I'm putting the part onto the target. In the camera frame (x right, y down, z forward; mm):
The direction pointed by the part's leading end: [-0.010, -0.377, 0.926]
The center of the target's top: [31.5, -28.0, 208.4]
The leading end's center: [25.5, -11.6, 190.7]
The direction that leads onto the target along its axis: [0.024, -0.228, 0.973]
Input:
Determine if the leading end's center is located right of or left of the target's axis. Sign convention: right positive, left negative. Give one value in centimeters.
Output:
-0.55

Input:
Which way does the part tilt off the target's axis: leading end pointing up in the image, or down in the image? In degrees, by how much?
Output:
9 degrees up

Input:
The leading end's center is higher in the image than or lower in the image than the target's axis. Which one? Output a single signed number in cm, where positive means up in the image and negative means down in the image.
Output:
-1.20

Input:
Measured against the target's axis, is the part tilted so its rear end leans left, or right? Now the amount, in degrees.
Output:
2 degrees right
